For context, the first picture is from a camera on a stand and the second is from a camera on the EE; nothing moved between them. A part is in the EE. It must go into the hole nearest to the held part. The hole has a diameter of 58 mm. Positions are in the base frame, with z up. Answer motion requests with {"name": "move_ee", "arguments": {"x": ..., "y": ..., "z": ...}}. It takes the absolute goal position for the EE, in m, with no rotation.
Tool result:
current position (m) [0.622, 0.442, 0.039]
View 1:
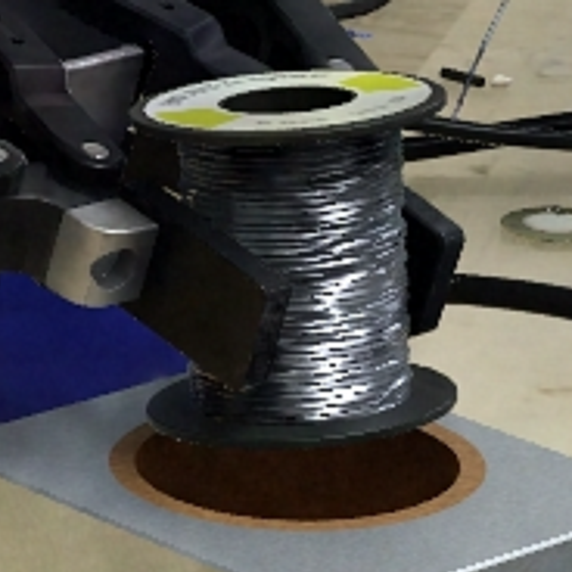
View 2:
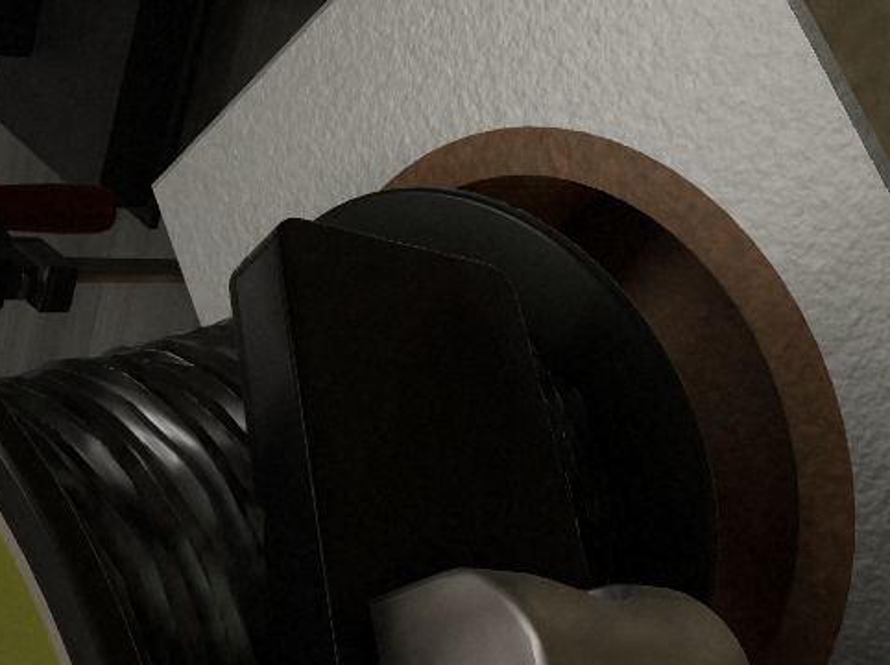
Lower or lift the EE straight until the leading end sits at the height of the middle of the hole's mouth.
{"name": "move_ee", "arguments": {"x": 0.622, "y": 0.442, "z": 0.028}}
